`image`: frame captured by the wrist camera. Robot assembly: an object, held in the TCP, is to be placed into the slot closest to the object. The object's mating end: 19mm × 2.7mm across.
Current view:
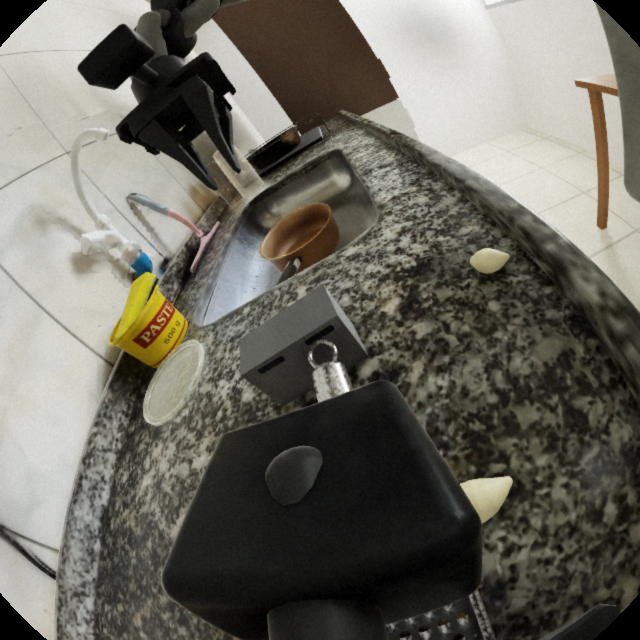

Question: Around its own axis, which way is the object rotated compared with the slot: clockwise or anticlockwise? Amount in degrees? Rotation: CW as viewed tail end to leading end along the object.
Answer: 13° clockwise

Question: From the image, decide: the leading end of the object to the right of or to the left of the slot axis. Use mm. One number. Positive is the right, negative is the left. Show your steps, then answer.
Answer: Leading end at [318, 340], slot at [319, 335]
Gap along the axis ≈ 1.5 mm
Pushed straight in, it lands at [317, 338]
Its miss has a component of 2.9 px to the left
Scale that way ≈ 1.53 px/mm
Offset = 2.9 / 1.53 = 1.9 mm
Answer: -1.9

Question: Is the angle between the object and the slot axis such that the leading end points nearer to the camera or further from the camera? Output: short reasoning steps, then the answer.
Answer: If it were straight, the object would be seen about 43° from end-on
It's seen about 49° from end-on
Its tail end leans 49 - 43 = 6° further from the camera, so its leading end points nearer to the camera
Answer: Nearer

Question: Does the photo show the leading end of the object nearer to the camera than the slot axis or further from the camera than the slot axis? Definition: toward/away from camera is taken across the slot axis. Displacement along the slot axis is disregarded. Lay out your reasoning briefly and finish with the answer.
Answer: Leading end at [318, 340], slot at [319, 335]
Gap along the axis ≈ 1.5 mm
Pushed straight in, it lands at [317, 338]
Its miss has a component of 2.6 px further from the camera
Scale that way ≈ 1.13 px/mm
Offset = 2.6 / 1.13 = 2.3 mm
Answer: Further
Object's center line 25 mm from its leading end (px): [327, 370]
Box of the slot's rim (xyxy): [304, 325, 334, 345]
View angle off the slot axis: 42°
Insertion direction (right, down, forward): [-0.22, -0.59, 0.77]
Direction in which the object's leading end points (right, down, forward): [-0.23, -0.67, 0.71]
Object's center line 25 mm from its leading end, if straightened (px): [327, 367]
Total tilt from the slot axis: 6°
